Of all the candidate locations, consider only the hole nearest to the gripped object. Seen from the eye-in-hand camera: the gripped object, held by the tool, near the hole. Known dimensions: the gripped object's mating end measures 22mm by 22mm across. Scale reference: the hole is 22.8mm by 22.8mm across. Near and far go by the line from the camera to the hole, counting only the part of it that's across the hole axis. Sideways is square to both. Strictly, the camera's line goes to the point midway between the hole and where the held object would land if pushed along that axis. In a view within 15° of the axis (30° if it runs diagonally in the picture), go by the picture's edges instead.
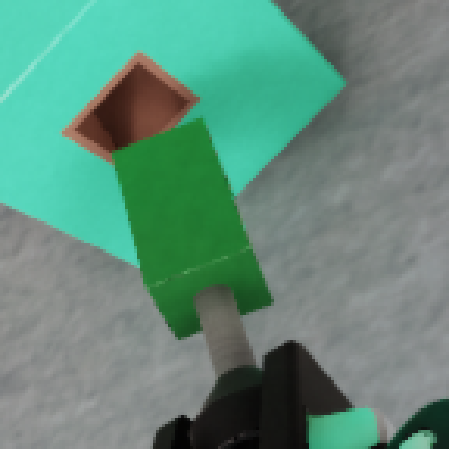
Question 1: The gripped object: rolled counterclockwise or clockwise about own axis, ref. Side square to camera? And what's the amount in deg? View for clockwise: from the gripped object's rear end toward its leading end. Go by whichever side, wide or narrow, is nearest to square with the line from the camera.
5.5° counterclockwise
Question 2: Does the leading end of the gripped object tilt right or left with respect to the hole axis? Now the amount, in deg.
14.7° right
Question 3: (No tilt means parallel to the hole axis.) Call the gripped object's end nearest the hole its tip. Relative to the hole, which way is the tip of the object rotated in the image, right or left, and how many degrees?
Right, 14.7 degrees
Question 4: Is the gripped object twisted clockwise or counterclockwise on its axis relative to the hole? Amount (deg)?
20.4° clockwise
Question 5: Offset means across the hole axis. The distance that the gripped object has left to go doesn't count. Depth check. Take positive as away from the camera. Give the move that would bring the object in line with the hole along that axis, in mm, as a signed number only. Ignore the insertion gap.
+2
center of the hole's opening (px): (133, 115)
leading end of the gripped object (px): (170, 163)
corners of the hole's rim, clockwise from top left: (138, 62), (189, 101), (129, 164), (73, 130)
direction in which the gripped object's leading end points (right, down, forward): [-0.25, -0.67, 0.70]
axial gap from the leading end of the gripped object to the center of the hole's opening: 21 mm
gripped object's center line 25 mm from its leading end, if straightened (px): (225, 234)
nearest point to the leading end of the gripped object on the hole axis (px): (173, 167)
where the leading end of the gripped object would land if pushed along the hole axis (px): (130, 111)
